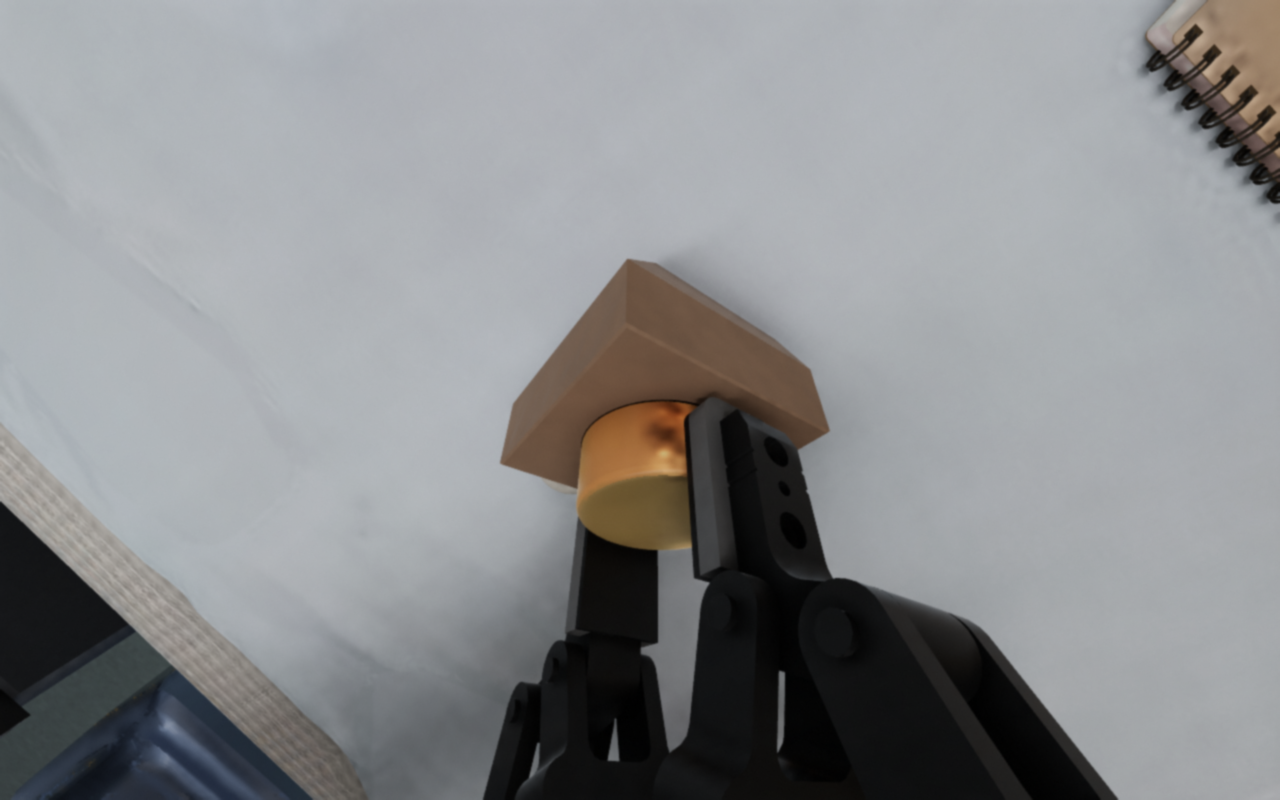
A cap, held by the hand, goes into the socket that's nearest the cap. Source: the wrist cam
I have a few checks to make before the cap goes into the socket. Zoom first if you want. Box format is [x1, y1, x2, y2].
[470, 320, 790, 640]
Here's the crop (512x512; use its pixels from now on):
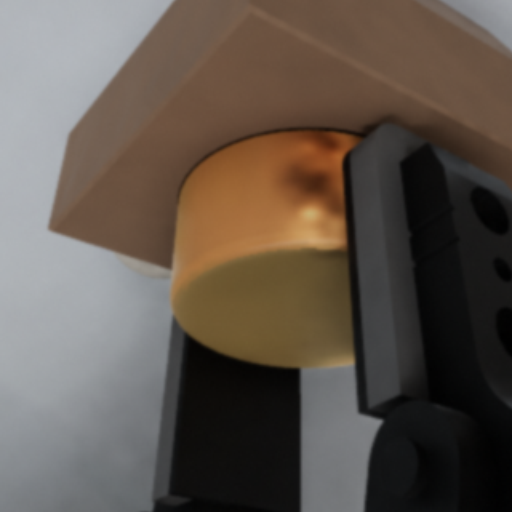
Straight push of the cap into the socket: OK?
Yes. It's lined up and straight, so push it straight in.
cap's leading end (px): (305, 209)
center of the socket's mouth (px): (305, 208)
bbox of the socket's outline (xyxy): [177, 127, 434, 270]
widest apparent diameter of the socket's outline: 257 px
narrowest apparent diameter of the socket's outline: 142 px
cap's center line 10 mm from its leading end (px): (306, 264)
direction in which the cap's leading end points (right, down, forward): [0.02, -0.76, 0.65]
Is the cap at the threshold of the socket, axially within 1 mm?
yes
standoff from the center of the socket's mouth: 0.5 mm
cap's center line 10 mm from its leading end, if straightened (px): (307, 265)
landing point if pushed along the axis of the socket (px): (305, 207)
